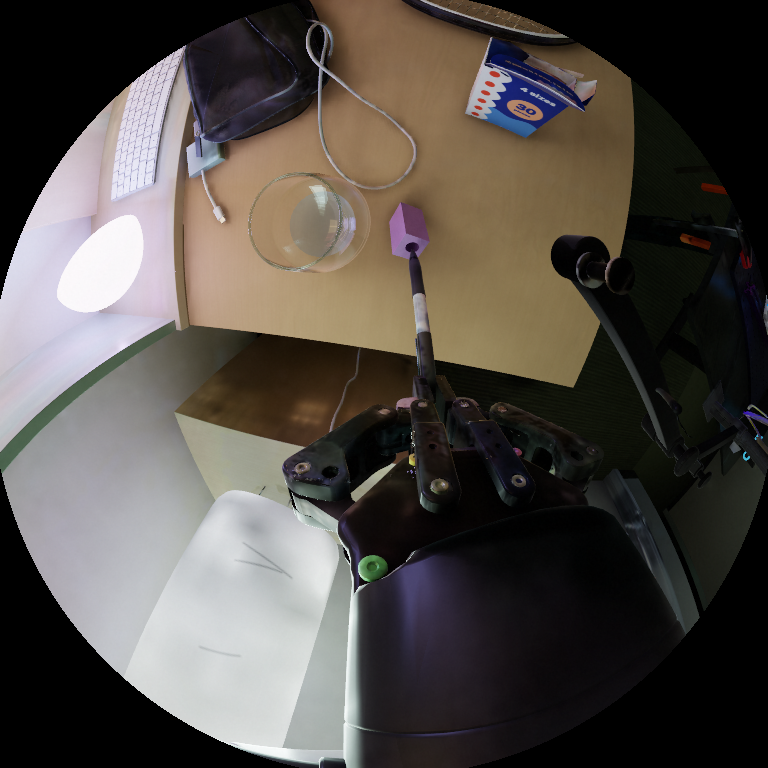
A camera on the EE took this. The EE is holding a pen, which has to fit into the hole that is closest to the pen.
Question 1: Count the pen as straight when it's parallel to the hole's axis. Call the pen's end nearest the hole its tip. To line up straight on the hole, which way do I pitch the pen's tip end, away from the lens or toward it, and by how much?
Away from the lens, 2°

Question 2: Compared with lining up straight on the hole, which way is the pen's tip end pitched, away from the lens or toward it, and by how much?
Toward the lens, 2°
